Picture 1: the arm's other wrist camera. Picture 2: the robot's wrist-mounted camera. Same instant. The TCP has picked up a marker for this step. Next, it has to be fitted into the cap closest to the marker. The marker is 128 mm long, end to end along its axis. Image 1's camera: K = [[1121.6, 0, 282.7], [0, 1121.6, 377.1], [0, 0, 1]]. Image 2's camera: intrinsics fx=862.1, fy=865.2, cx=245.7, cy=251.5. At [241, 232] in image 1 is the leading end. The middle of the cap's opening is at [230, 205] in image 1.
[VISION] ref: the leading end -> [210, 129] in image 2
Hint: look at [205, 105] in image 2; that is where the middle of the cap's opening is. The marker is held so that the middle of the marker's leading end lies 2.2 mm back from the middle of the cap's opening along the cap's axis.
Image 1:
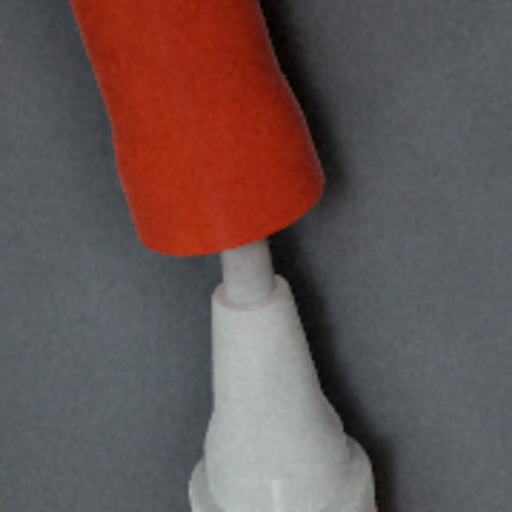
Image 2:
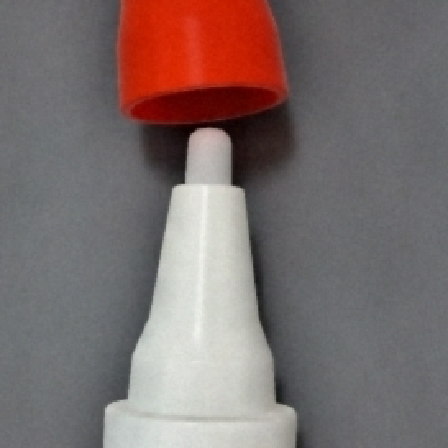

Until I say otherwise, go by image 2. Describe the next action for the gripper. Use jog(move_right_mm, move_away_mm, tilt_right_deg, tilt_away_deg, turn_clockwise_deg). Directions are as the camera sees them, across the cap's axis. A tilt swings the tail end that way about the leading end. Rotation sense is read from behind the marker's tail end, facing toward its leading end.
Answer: jog(-0.2, 0.2, 8, 1, 0)
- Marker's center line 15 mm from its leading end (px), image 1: [267, 395]
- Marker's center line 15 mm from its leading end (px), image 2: [204, 306]
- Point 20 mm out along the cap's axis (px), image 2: [231, 338]
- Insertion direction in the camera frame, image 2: [-0.11, -0.99, 0.04]
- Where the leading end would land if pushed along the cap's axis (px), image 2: [207, 104]
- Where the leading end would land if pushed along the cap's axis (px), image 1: [233, 206]
